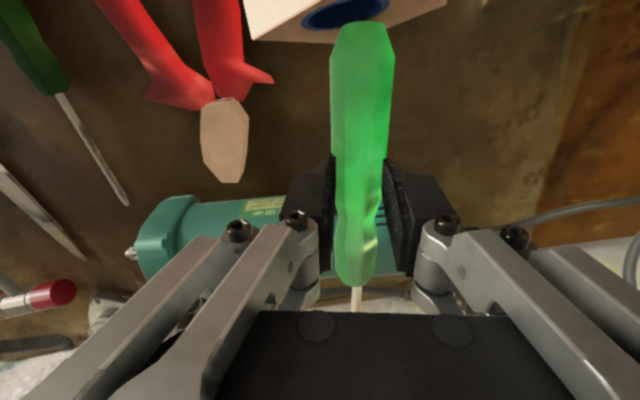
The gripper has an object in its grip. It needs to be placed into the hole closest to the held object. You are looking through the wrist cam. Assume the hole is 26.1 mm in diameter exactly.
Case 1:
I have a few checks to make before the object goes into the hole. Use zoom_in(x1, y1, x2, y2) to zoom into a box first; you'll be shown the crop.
zoom_in(170, 0, 470, 300)
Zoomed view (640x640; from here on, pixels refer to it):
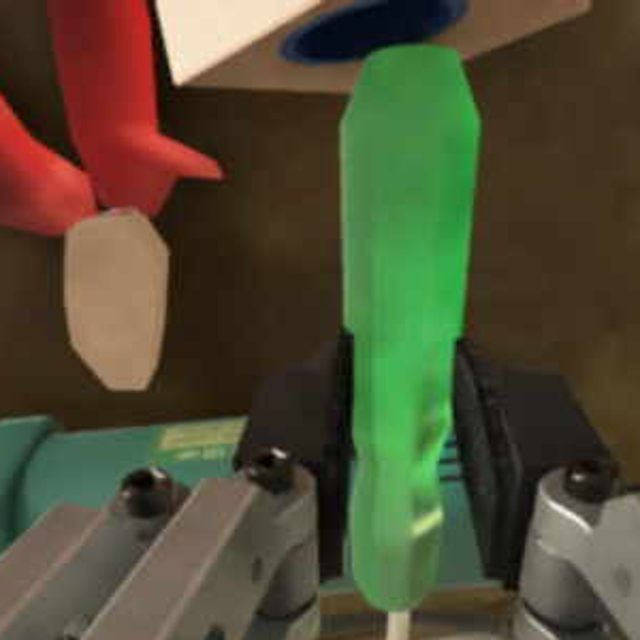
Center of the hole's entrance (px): (372, 32)
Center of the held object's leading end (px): (411, 56)
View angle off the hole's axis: 74.9°
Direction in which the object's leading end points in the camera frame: [0.00, -0.95, -0.30]
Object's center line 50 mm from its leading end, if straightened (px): (448, 336)
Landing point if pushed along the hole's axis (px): (409, 38)

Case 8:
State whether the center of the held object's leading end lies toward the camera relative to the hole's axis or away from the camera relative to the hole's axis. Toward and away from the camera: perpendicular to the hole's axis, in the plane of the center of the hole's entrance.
Away

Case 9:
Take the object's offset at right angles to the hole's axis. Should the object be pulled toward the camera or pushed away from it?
pulled

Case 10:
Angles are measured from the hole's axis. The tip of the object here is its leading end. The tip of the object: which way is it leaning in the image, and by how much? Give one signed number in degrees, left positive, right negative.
-10.5°
